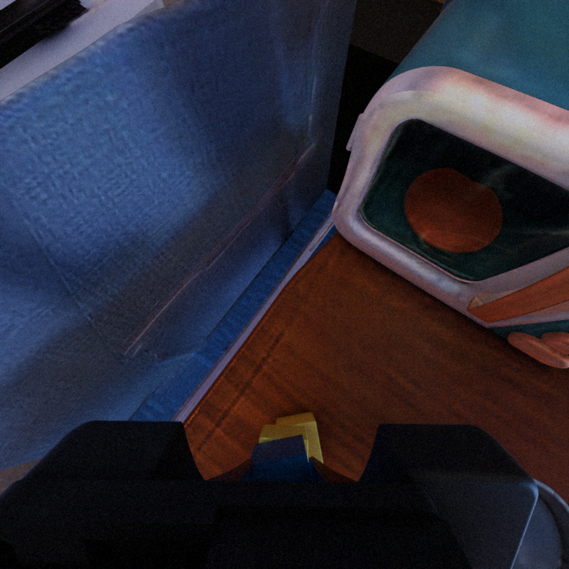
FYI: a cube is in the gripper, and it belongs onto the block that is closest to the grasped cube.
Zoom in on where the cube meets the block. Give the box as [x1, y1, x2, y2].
[230, 400, 370, 540]
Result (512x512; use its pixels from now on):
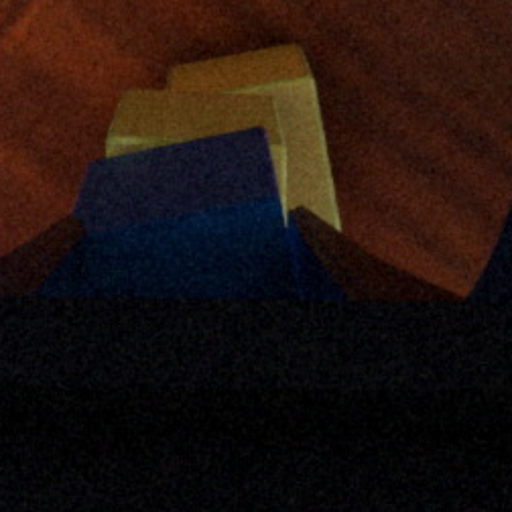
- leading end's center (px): (192, 247)
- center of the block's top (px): (194, 250)
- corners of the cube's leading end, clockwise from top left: (86, 160), (264, 123), (304, 338), (116, 379)
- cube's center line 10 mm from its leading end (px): (192, 278)
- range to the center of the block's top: 17.6 cm
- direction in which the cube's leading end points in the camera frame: [0.00, 0.25, 0.97]
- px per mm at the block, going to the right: 6.5
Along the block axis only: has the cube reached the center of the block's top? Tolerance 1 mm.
yes
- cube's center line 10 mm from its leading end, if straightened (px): (191, 277)
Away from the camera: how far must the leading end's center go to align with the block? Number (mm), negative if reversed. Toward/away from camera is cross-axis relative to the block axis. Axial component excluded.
1
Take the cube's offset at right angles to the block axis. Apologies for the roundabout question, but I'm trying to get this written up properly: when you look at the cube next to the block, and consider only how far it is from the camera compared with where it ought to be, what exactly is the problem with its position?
It's too close to the camera
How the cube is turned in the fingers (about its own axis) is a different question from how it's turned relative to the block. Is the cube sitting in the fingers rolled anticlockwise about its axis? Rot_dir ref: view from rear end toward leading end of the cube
yes
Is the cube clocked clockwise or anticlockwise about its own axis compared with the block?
anticlockwise
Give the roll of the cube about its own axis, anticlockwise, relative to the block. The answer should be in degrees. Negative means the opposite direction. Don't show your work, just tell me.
11
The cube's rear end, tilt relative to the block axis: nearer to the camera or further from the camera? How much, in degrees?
1° further
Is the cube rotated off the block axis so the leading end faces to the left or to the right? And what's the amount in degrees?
1° left
